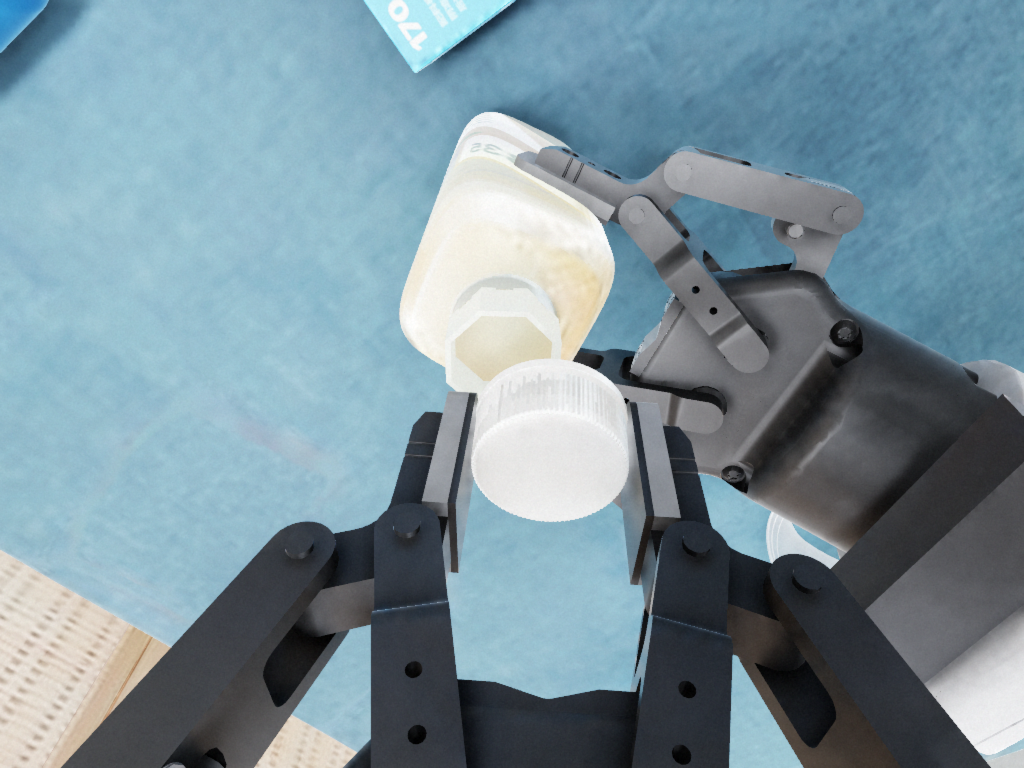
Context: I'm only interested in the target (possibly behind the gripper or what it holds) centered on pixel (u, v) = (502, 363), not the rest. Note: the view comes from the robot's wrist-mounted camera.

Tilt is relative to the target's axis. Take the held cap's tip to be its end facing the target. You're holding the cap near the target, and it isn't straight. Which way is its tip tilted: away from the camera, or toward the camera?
toward

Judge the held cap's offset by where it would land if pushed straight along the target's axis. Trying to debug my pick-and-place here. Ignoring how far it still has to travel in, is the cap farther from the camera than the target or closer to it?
Farther

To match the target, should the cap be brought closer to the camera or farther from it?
Closer

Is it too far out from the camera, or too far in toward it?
Too far out from the camera, 8.7 mm.

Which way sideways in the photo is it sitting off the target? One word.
right

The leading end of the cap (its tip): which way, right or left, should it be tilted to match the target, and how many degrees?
Left, 3.5°
